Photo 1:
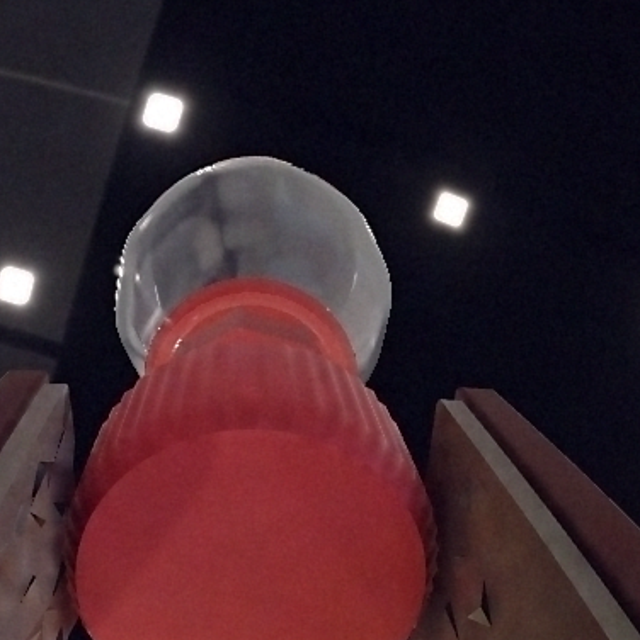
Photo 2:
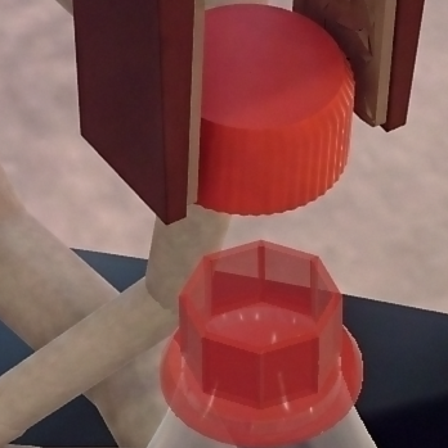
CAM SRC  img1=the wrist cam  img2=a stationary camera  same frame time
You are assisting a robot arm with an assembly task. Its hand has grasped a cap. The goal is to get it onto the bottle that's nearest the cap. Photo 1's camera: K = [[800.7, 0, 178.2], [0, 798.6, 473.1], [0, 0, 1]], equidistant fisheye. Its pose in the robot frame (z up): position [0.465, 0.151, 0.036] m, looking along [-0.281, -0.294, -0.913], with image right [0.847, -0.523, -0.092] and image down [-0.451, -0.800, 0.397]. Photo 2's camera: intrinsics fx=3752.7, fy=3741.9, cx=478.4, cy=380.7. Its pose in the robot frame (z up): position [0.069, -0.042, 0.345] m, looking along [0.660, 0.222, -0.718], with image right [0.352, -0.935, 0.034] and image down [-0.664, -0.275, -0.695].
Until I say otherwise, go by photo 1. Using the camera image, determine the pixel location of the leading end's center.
[249, 495]

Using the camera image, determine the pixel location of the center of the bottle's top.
[250, 421]

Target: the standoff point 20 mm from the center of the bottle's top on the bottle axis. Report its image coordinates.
[248, 485]

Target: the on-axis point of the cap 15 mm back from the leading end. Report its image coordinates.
[250, 585]

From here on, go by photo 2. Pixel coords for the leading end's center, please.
[247, 144]

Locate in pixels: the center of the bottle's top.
[260, 296]

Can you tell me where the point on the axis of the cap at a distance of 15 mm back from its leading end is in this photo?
[251, 70]

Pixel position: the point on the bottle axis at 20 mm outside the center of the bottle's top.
[259, 201]

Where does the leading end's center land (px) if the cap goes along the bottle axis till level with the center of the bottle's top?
[249, 284]

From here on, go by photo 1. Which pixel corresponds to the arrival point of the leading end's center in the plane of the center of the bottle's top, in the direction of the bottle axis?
[251, 398]

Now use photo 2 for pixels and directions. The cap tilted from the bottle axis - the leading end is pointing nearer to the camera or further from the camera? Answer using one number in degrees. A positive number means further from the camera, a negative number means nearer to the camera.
+1.5

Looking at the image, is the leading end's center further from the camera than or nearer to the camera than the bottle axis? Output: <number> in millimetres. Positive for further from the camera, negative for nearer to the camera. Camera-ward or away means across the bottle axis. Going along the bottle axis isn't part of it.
+3

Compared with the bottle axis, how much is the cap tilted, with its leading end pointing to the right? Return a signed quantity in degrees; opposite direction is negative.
-2.7

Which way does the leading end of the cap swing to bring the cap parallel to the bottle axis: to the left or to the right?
Right

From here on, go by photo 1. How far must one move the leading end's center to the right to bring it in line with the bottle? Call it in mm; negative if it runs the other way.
0
